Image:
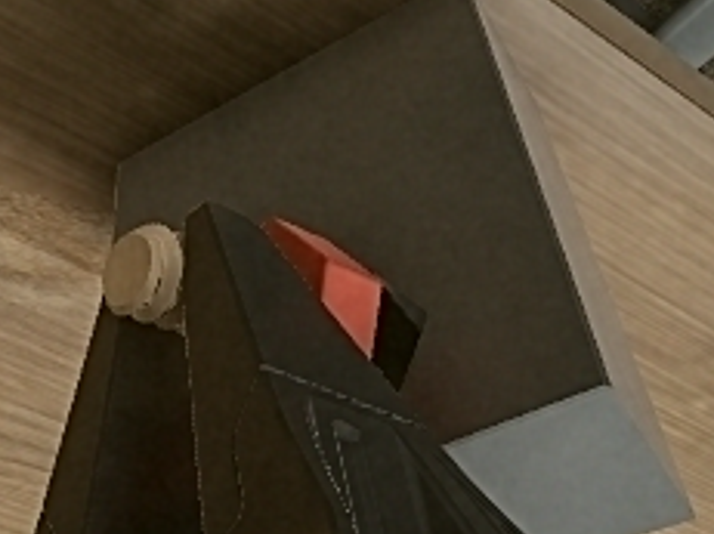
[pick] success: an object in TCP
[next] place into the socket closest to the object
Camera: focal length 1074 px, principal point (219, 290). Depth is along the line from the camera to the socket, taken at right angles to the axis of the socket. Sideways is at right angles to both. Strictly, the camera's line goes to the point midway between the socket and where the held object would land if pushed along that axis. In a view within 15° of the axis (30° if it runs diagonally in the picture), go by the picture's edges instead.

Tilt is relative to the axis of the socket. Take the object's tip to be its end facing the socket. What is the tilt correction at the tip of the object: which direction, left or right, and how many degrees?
Left, 19°
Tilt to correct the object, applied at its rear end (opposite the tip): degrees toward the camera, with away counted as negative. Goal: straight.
-8°
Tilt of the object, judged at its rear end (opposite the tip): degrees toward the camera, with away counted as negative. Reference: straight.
8°
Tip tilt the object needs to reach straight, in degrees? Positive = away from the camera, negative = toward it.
-8°
